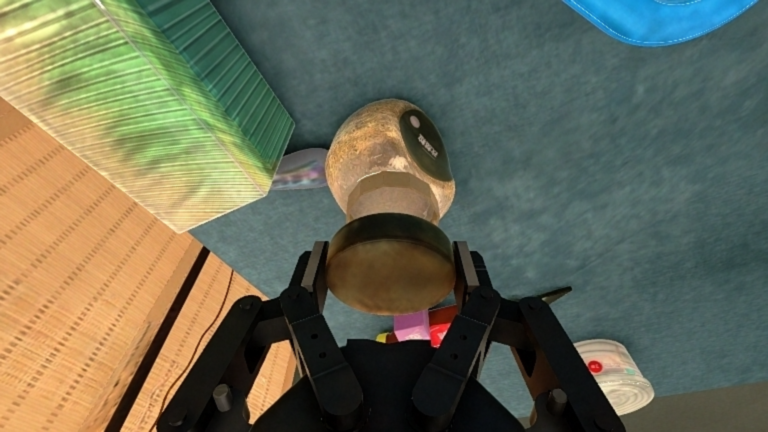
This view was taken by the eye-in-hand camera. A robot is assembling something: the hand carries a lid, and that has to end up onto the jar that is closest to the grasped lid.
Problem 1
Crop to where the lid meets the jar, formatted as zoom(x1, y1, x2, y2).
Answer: zoom(280, 90, 520, 330)
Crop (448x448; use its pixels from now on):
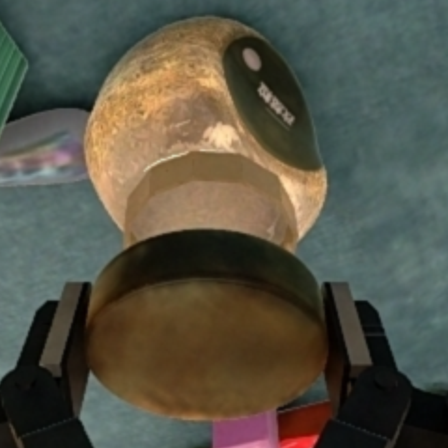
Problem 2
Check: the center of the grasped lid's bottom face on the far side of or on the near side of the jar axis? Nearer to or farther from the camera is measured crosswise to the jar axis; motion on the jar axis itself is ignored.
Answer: Near side
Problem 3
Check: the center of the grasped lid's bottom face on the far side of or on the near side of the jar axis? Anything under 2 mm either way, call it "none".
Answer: Near side
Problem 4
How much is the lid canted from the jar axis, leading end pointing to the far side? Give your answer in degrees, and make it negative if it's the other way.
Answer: -4
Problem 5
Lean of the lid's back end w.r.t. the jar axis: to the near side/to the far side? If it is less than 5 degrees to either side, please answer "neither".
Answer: neither
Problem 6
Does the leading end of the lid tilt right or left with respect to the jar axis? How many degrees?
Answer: Right, 1 degree
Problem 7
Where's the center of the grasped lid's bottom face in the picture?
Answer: (206, 308)
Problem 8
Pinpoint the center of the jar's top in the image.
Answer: (209, 247)
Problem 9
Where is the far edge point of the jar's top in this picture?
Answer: (209, 307)
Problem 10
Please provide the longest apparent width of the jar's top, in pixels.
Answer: 175 px
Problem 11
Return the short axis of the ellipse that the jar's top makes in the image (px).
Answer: 129 px
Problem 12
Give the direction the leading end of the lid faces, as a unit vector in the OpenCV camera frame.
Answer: [0.02, -0.71, 0.71]
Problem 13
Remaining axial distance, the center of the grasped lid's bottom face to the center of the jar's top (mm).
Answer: 36 mm
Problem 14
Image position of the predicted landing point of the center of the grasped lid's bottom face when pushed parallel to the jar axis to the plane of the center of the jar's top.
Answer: (206, 225)
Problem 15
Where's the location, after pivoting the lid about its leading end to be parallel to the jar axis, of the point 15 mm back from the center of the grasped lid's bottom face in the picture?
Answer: (206, 349)
